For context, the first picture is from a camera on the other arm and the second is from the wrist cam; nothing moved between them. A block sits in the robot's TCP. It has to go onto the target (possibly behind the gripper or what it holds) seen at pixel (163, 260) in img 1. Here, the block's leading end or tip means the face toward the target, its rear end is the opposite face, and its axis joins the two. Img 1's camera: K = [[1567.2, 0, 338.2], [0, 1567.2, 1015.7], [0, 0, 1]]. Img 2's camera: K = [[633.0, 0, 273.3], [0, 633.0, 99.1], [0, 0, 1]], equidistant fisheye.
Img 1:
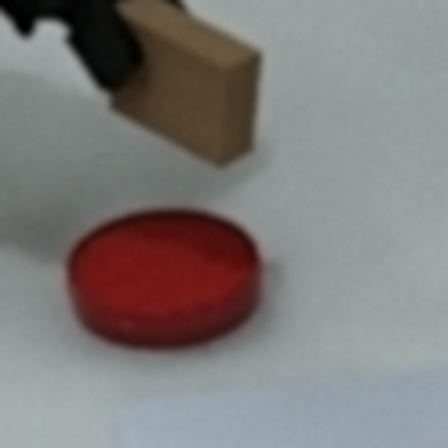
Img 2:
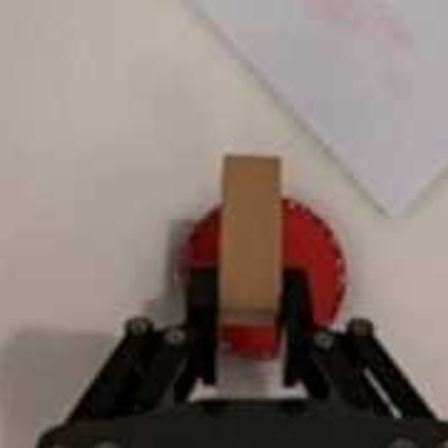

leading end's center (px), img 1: [181, 130]
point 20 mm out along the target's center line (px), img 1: [155, 199]
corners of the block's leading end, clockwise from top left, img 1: [107, 109], [142, 92], [254, 151], [221, 170]
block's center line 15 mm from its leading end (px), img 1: [183, 80]
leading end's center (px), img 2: [246, 256]
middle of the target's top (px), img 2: [265, 275]
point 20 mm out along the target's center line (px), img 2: [275, 270]
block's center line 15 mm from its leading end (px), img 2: [248, 243]
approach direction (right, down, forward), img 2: [-0.18, 0.35, 0.92]
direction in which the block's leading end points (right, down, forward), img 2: [-0.09, 0.48, 0.87]
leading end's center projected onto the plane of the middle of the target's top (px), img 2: [232, 267]
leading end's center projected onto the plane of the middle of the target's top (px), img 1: [193, 245]

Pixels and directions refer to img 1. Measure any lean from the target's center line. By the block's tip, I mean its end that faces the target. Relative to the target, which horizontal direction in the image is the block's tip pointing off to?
Left

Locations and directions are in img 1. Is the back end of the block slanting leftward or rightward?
It slants rightward.

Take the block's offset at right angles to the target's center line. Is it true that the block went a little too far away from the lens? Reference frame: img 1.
Yes

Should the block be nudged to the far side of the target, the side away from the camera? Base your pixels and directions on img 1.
No

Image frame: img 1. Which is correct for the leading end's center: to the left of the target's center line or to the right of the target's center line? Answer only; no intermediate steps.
right
